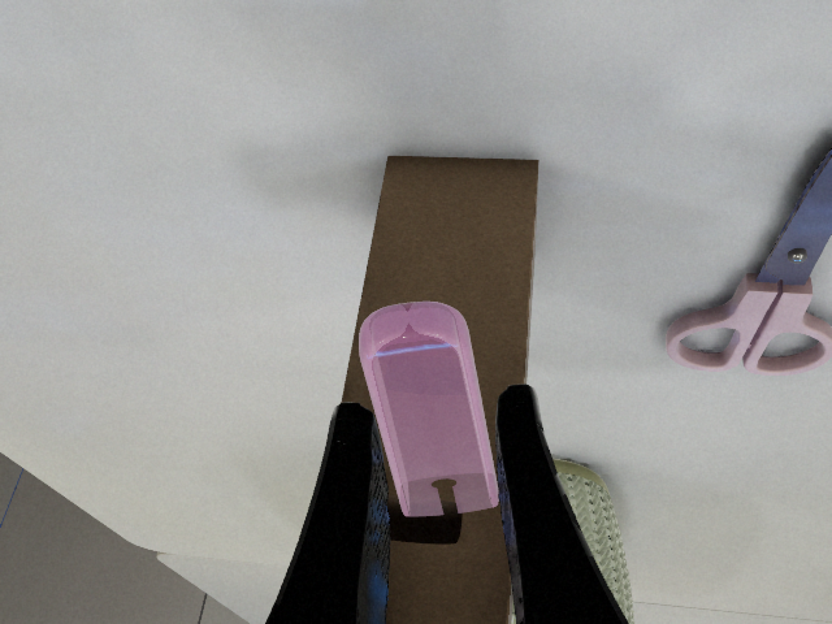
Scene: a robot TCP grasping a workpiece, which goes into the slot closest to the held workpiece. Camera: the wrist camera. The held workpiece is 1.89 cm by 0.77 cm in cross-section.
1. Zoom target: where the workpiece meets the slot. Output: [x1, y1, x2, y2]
[300, 250, 640, 590]
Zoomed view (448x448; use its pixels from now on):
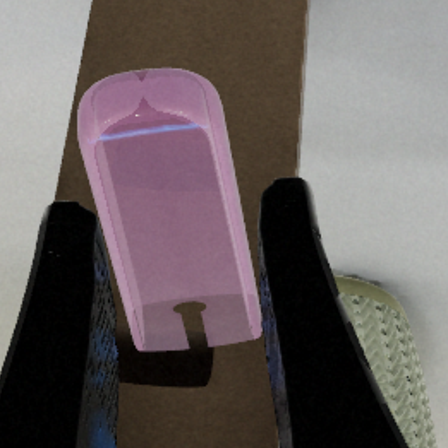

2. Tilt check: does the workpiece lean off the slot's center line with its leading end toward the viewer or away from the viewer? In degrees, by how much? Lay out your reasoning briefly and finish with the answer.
If it were straight, the workpiece would be seen about 19° from end-on
It's seen about 18° from end-on
Its rear end leans 19 - 18 = 1° toward the viewer, so its leading end points away from the viewer
So: 1 degree away

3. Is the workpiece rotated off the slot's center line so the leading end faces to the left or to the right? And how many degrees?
1 degree right

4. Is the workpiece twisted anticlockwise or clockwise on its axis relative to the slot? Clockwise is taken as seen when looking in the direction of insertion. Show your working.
Across its leading end, its midline runs from (132, 329) to (261, 315)
Matched to the slot, that would run from (132, 316) to (261, 327)
So it's rolled about 12° anticlockwise
So: anticlockwise

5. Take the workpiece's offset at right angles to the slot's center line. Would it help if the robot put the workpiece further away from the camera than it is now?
Yes

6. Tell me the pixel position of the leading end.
(196, 322)

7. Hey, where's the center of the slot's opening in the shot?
(147, 354)

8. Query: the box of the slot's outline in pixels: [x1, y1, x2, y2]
[80, 322, 213, 387]

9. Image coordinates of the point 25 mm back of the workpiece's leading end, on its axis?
(182, 260)

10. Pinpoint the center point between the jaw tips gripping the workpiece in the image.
(179, 238)

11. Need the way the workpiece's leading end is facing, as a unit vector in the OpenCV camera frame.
[0.10, 0.50, 0.86]

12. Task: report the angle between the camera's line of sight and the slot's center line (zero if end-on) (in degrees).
19

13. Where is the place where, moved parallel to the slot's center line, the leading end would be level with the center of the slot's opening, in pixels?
(203, 356)

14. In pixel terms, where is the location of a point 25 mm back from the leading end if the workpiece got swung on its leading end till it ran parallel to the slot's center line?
(183, 255)

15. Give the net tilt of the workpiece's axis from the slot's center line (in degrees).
1
